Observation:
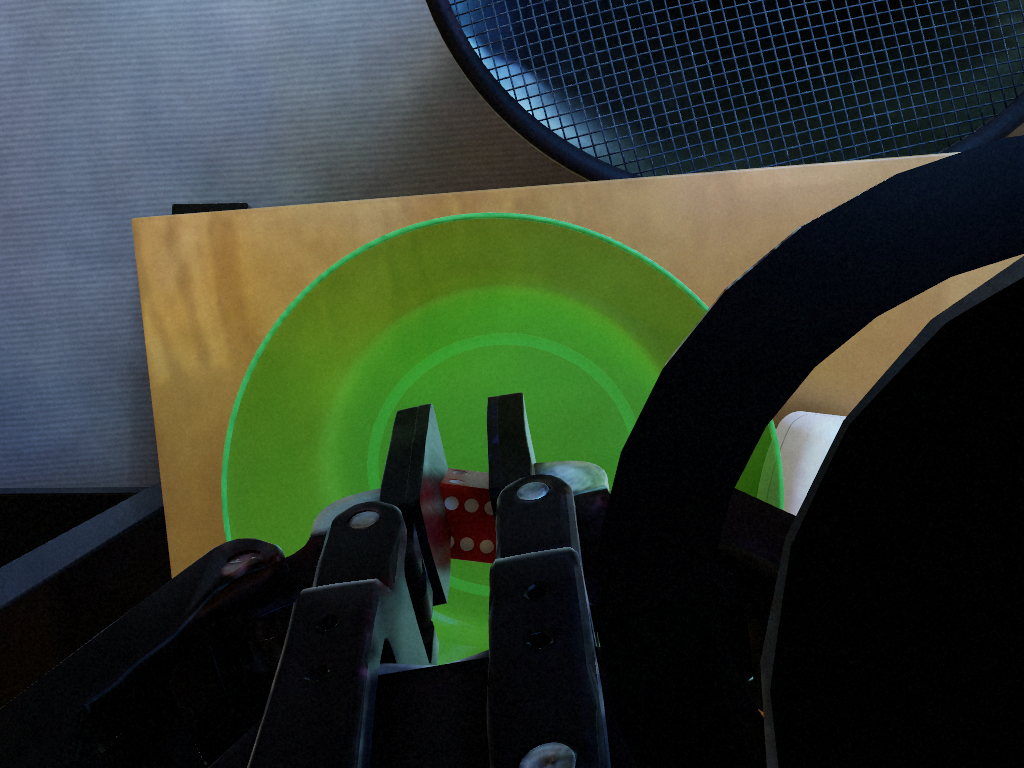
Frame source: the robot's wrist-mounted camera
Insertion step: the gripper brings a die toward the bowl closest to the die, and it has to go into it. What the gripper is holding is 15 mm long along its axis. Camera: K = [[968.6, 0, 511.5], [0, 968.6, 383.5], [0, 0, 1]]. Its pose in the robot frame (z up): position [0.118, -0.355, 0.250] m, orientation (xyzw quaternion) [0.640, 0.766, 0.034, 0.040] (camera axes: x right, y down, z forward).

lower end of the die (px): (473, 504)
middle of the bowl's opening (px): (500, 499)
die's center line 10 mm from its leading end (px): (470, 518)
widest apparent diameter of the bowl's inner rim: 555 px
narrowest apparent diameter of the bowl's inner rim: 542 px
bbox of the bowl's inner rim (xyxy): [226, 218, 777, 765]
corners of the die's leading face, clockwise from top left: (442, 466), (513, 474), (504, 543), (434, 534)
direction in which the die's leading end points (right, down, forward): [0.02, -0.14, 0.99]
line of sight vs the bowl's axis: 13°
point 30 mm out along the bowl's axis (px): (495, 536)

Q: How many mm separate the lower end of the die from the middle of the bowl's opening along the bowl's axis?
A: Unclear from nearly end-on: about 0 to 10 mm. A side view would settle it.
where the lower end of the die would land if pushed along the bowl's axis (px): (475, 497)
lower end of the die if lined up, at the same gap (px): (499, 506)

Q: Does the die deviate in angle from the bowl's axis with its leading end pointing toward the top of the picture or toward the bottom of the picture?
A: up

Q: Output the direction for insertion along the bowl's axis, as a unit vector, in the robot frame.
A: [0.00, 0.00, -1.00]

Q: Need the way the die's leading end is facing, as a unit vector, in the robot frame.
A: [-0.03, 0.00, -1.00]

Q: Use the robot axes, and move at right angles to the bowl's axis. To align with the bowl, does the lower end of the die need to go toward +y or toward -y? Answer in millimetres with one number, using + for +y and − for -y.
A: 5

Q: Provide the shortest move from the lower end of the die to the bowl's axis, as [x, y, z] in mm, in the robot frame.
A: [-0.6, 5.2, 0.0]

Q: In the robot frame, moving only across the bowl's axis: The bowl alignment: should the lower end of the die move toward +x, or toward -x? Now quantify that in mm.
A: -x, 1 mm

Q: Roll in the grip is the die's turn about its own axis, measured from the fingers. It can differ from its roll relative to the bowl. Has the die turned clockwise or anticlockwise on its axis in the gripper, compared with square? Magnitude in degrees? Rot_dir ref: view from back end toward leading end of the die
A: clockwise, 17°

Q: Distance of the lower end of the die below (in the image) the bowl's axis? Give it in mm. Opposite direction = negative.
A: 0

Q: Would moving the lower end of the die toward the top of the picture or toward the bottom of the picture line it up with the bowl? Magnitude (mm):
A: 0 mm

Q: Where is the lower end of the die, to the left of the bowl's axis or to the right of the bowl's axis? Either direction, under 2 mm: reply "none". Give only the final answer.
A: left

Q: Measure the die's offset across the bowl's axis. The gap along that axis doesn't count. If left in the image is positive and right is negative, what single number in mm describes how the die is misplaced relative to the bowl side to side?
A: +5 mm

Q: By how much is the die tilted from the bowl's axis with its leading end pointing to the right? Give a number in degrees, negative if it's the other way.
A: 0
